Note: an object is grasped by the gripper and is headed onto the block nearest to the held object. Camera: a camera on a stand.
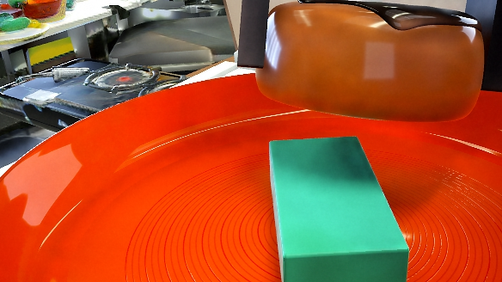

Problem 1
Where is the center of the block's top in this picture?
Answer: [326, 183]
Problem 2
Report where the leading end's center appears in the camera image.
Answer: [360, 103]
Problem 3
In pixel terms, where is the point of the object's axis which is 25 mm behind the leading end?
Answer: [373, 12]
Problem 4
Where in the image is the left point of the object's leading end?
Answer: [259, 91]
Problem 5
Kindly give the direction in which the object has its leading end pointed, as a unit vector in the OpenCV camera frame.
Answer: [-0.09, 0.97, 0.24]
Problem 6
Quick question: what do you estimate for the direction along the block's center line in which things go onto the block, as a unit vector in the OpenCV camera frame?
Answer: [0.06, 0.89, 0.44]
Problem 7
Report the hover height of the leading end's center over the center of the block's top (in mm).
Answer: 15.2 mm
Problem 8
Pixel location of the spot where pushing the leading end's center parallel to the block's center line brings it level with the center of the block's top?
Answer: [359, 151]
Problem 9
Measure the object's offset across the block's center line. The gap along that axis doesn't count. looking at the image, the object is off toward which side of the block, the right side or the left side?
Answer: the right side
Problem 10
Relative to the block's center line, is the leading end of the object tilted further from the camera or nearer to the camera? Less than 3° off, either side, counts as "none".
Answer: nearer
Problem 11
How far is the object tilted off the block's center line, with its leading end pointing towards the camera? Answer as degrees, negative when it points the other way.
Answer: 14
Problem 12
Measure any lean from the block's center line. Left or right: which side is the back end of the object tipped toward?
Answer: Right
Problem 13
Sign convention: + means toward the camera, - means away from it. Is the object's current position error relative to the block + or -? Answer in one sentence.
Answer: The error is -.
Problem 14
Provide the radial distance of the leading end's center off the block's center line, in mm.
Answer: 21.4 mm
